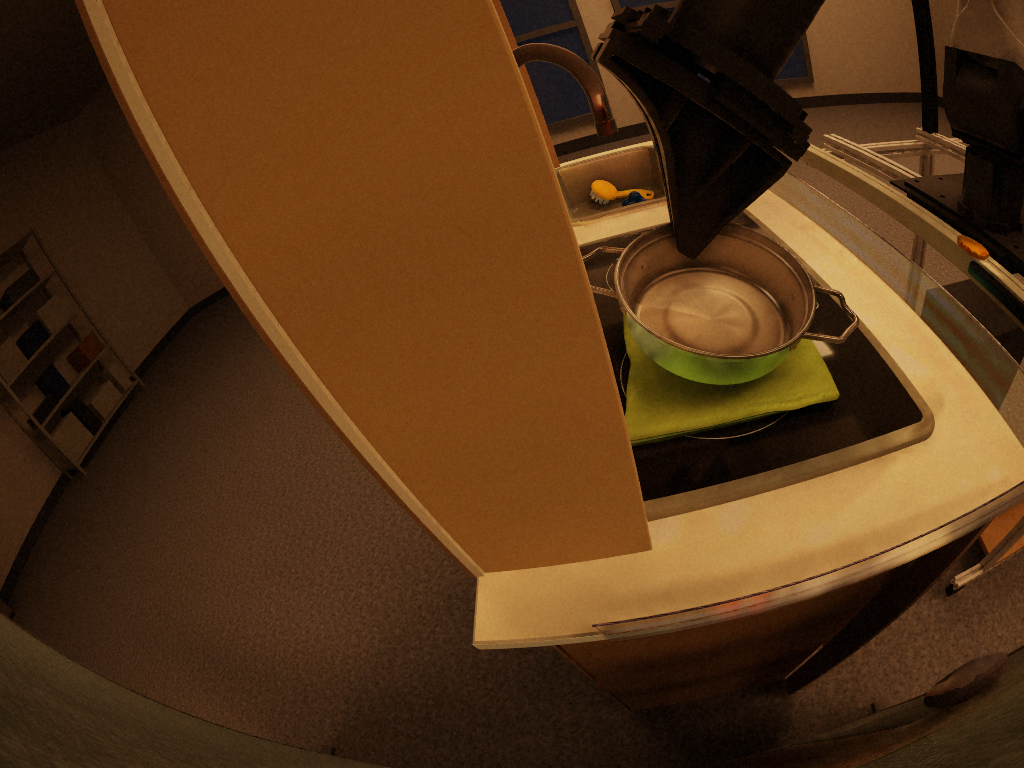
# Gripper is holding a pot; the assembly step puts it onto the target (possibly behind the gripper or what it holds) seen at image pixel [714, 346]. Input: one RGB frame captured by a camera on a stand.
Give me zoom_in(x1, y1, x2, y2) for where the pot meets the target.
zoom_in(430, 180, 850, 600)
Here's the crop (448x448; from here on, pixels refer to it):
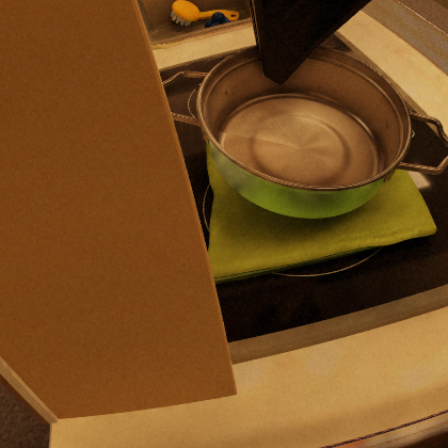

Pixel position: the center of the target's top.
(302, 177)

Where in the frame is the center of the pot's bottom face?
(299, 149)

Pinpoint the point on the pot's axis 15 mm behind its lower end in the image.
(303, 127)

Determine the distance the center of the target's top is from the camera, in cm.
24.7 cm

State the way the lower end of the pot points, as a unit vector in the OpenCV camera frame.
[0.21, 0.60, 0.77]

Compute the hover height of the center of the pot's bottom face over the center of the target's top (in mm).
16 mm

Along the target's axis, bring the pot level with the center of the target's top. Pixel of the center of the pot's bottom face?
(301, 175)

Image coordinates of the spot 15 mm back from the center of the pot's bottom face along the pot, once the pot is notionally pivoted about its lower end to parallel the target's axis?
(297, 124)

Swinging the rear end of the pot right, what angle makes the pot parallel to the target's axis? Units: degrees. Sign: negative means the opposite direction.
-9.9

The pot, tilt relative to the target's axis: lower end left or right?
Left

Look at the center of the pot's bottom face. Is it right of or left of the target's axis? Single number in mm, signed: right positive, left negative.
-1

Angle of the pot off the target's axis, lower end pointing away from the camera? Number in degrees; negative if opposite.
+8.7

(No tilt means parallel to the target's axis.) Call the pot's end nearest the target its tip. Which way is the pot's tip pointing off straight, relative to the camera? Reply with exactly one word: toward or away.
away
